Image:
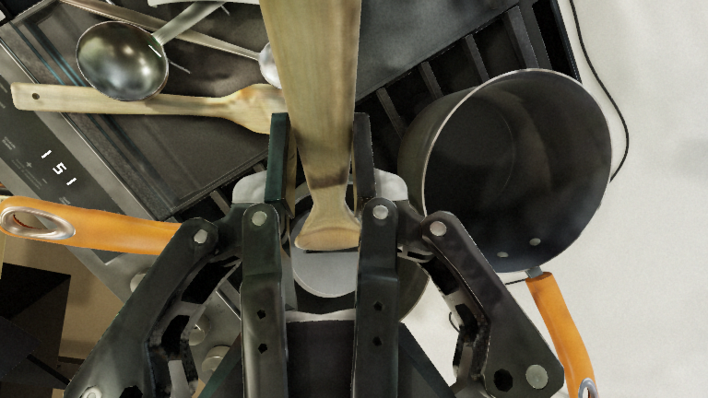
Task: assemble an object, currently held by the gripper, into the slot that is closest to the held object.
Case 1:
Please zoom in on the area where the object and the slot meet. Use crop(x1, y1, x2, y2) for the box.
crop(230, 60, 470, 300)
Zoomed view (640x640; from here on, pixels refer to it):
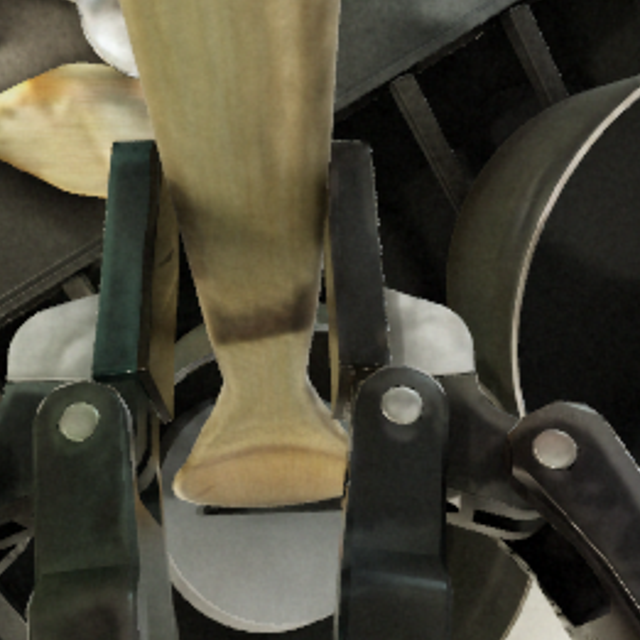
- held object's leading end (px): (275, 500)
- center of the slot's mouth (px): (279, 501)
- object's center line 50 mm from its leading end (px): (272, 463)
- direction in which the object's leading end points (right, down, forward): [-0.04, 0.37, 0.93]
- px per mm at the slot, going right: 2.6

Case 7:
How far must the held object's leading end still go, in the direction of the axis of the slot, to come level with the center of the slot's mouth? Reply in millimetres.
Can't tell exactly at this size: probably 0 to 29 mm. A closer look would help.
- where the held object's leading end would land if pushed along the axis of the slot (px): (269, 507)
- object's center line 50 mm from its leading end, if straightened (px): (302, 466)

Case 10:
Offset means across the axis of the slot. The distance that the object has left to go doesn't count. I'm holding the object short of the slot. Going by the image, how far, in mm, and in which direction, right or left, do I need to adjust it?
3.6 mm, right

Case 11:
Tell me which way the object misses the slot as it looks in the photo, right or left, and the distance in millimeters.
Left, 3.6 millimeters

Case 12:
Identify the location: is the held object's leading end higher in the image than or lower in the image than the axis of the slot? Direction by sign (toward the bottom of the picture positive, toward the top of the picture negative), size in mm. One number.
+2.6

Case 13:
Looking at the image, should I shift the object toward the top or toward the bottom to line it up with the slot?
Shift it toward the top of the image.

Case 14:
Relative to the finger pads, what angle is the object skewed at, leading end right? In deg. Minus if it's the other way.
-1

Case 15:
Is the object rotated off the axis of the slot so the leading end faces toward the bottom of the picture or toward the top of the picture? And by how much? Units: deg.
down, 1°

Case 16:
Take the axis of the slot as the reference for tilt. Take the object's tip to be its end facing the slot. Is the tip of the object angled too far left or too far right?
Too far right

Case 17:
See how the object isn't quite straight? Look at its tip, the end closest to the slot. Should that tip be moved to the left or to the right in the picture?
Left
